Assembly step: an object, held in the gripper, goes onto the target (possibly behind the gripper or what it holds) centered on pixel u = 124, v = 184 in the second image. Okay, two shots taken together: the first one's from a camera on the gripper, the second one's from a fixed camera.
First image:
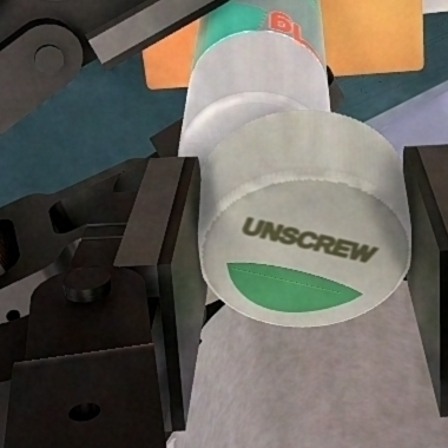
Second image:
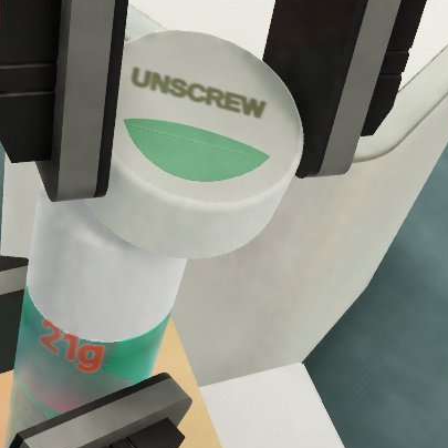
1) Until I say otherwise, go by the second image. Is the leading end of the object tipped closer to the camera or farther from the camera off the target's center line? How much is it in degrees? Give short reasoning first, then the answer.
Leading end at (178,167)
10 mm back along its center line: (194,129)
If it were straight, that would be at (190,119)
The difference has a component of 7.4 px closer to the camera
At about 4.78 px/mm, that's 7.4 / 4.78 = 1.5 mm
Its tail end leans asin(1.5 / 10) = 9° that way, so its leading end points farther from the camera
=> farther, 9 degrees
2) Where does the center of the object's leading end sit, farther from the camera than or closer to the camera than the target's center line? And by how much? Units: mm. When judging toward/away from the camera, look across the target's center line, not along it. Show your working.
The second image: leading end at (178,167), target at (124,184)
The first image: leading end at (303,190), target at (256,165)
Let g be the gap along the axis, d the offset away from the second image's camera, and s the offset to the right in the second image
s ≈ 7.2 mm
In the second image it looks 4.3 mm out along the axis: 0.68 g + 0.73 d - 0.02 s = 4.3
In the first image it looks 3.6 mm out along the axis: 0.51 g - 0.81 d + 0.29 s = 3.6
Solving: g = 5.1 mm, d = 1.3 mm
=> farther, 1.3 mm
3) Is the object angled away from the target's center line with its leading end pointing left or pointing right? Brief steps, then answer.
Leading end at (178,167)
10 mm back along its center line: (194,129)
If it were straight, that would be at (190,119)
The difference has a component of 5.6 px right
At about 7.08 px/mm, that's 5.6 / 7.08 = 0.8 mm
Its tail end leans asin(0.8 / 10) = 5° that way, so its leading end points left
=> left
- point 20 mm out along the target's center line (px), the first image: (253,239)
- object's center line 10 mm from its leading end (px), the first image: (305,237)
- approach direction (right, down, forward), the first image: [-0.03, -0.45, 0.89]
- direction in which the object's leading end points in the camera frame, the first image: [-0.04, -0.60, 0.80]
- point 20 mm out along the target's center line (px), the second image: (144,88)
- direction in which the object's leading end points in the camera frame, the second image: [-0.37, 0.50, 0.78]
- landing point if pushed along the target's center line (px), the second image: (172,189)
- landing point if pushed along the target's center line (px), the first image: (302,173)
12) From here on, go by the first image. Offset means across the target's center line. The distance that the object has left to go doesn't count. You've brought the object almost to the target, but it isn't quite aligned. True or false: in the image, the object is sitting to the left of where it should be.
False
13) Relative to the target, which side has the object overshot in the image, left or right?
Right
